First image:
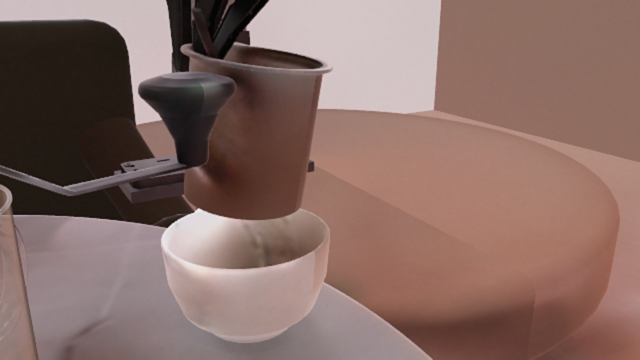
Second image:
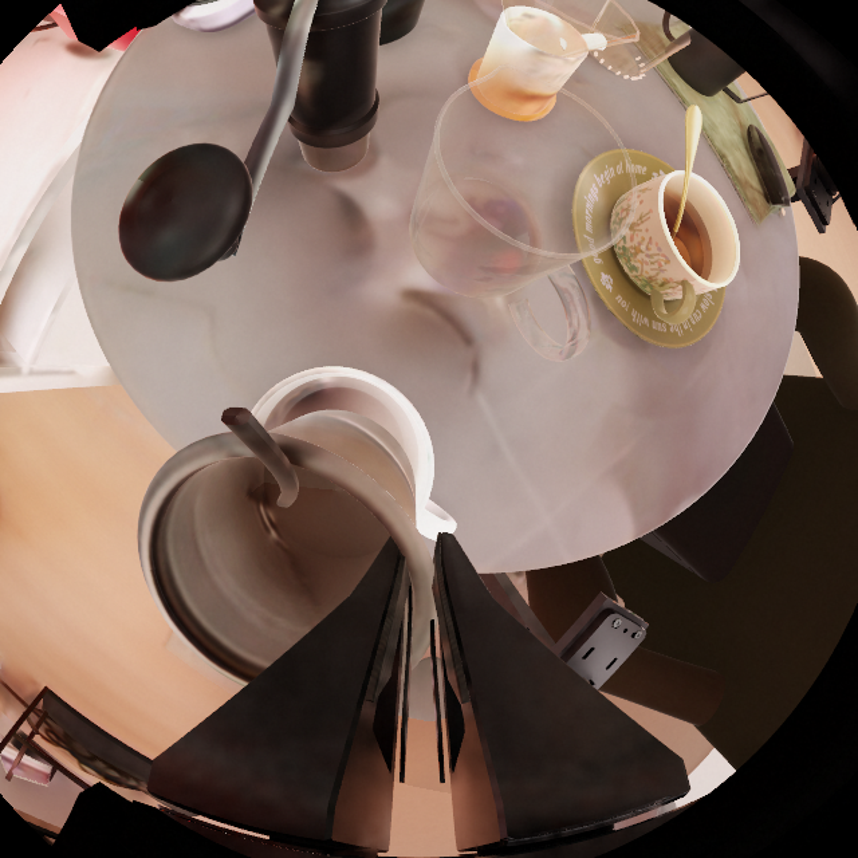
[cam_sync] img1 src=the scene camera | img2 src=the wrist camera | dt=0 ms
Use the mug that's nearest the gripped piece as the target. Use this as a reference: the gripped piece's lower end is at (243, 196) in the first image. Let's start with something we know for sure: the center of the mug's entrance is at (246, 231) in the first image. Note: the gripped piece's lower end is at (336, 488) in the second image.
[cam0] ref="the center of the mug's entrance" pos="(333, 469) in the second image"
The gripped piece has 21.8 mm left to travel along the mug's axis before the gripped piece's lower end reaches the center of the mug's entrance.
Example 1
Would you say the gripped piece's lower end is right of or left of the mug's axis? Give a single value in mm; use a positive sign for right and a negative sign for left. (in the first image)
-1
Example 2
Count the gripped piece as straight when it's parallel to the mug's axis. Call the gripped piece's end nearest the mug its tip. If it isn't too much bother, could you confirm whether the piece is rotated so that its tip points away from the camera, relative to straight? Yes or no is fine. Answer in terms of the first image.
Yes
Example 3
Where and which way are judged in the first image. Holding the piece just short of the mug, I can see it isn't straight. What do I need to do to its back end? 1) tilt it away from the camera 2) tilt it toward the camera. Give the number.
1
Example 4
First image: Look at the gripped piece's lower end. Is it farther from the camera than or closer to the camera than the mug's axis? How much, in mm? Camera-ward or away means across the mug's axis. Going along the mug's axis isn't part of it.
farther, 4 mm
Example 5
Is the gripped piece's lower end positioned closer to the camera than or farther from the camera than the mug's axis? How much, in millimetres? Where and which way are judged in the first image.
farther, 4 mm
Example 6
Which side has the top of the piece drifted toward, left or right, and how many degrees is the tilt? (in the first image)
Right, 8°
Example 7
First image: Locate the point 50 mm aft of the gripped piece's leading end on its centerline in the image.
(252, 115)
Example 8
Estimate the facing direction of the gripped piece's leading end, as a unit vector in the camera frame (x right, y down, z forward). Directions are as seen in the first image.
[-0.14, 0.93, 0.33]
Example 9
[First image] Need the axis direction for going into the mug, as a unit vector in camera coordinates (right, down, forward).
[0.00, 0.95, 0.32]
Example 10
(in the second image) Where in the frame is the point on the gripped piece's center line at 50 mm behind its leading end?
(305, 538)
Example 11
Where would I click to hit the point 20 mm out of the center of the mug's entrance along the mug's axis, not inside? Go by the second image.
(329, 480)
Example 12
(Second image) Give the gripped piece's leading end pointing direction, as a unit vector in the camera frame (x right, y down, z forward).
[-0.02, -0.18, 0.98]
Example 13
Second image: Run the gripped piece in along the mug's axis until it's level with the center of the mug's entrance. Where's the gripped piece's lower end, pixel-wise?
(339, 476)
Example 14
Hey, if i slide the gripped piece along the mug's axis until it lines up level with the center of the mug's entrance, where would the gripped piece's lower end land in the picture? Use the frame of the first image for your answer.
(245, 229)
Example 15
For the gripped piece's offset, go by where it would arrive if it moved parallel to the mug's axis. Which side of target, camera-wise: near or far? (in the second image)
Far.
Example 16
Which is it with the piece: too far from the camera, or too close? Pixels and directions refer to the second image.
Too far from the camera, 2 mm.
